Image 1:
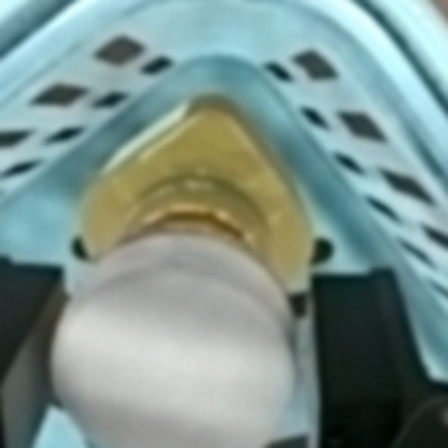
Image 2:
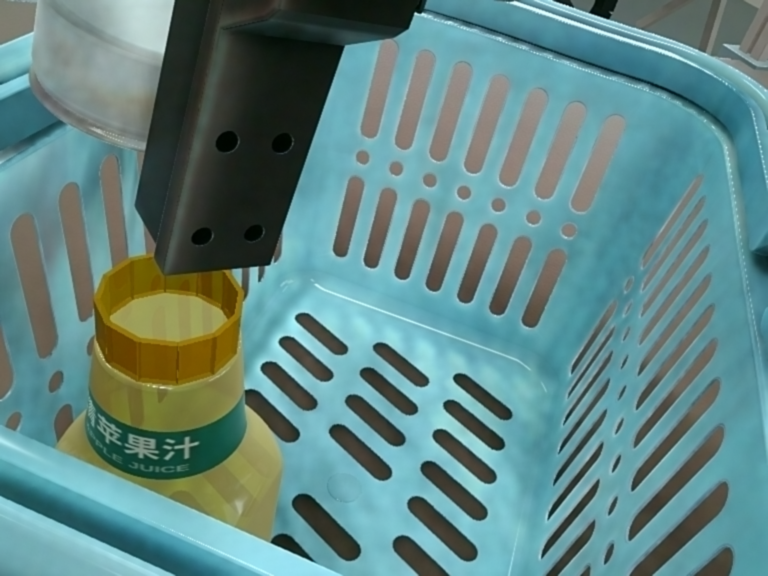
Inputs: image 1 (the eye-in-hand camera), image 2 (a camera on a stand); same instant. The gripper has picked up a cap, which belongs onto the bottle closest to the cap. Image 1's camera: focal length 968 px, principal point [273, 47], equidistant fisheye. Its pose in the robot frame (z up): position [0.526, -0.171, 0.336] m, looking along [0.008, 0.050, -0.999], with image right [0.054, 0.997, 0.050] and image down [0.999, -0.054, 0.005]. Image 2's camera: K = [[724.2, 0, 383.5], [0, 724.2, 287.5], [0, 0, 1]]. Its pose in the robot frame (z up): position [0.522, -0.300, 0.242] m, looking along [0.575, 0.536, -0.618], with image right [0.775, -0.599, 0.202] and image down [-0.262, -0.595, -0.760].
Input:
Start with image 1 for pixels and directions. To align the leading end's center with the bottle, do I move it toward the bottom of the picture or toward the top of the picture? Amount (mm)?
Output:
down, 6 mm
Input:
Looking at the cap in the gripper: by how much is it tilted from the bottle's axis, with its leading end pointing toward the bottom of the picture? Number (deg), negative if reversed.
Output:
-9
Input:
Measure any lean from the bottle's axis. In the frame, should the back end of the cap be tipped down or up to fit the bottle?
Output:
up
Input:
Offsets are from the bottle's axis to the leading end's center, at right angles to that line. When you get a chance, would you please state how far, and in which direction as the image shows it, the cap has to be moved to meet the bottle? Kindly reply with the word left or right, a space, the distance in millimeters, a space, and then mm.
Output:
left 1 mm
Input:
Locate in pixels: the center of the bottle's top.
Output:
[187, 291]
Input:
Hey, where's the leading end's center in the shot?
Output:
[182, 332]
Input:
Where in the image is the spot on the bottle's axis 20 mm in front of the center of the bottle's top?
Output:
[184, 316]
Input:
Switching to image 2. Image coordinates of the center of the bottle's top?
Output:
[171, 295]
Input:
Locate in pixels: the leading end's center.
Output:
[145, 100]
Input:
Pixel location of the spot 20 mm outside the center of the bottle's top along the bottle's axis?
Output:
[173, 224]
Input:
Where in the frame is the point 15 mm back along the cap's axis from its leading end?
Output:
[160, 22]
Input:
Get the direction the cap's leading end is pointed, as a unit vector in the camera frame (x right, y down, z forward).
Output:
[-0.36, 0.75, 0.55]
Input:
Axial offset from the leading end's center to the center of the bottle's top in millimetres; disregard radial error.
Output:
49 mm
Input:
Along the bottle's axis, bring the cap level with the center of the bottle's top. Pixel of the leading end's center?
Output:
[146, 298]
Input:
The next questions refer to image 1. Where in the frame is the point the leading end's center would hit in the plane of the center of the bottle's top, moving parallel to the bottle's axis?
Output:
[191, 267]
